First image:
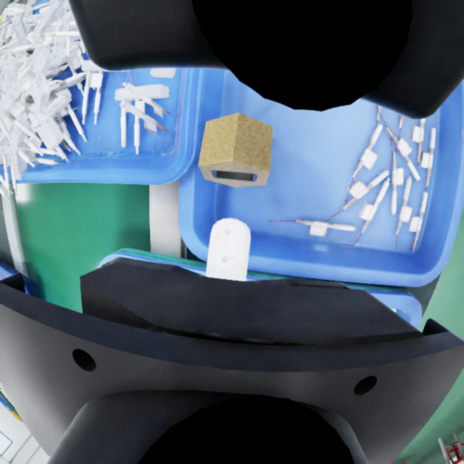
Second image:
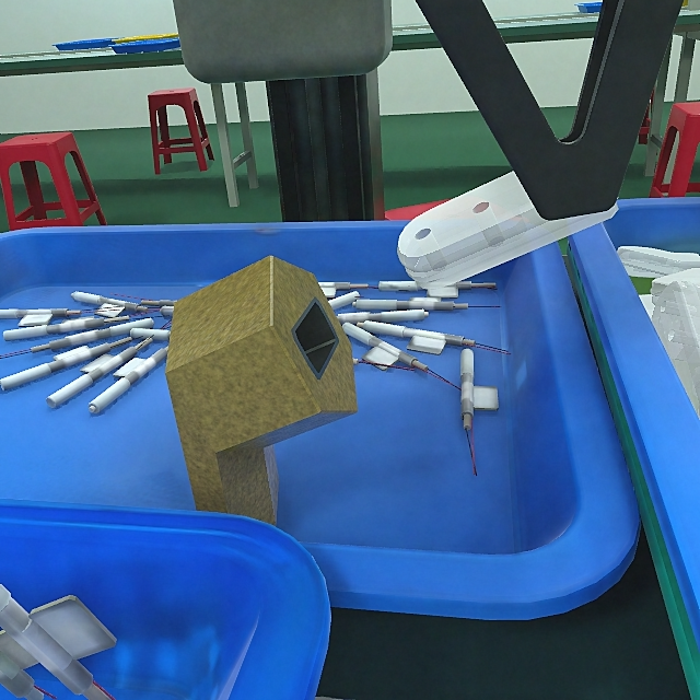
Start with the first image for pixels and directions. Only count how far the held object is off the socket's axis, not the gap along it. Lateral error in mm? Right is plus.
2.0 mm
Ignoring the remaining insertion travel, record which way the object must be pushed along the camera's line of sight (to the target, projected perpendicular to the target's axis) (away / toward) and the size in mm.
Away, 7.9 mm
